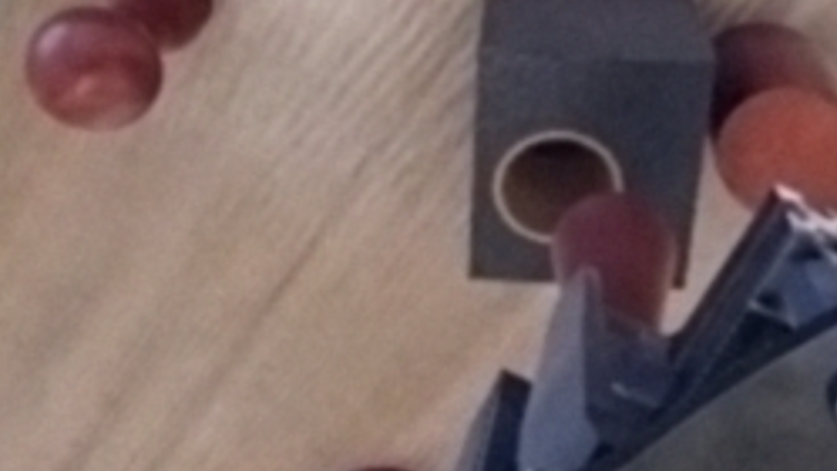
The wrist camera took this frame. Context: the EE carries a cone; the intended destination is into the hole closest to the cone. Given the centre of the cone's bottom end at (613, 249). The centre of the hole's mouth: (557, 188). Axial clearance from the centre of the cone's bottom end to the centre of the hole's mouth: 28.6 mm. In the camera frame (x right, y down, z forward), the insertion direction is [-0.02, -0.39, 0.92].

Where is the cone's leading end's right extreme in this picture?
(676, 246)

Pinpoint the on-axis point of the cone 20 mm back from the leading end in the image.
(614, 296)

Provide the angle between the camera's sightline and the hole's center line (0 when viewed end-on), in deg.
31°

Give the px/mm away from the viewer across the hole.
3.8

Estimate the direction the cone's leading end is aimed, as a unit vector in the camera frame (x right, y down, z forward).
[0.04, -0.23, 0.97]

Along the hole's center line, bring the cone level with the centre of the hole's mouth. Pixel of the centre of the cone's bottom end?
(605, 177)

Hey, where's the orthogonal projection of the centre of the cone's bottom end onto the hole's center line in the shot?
(560, 262)

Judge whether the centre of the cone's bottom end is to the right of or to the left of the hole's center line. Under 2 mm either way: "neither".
right

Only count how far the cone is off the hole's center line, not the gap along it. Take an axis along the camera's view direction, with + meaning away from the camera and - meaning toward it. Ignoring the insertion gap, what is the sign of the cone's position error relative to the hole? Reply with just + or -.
-

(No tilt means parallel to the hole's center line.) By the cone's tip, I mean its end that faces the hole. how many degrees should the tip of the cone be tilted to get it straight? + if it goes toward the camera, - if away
+10°

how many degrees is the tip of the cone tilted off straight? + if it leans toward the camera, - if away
-10°
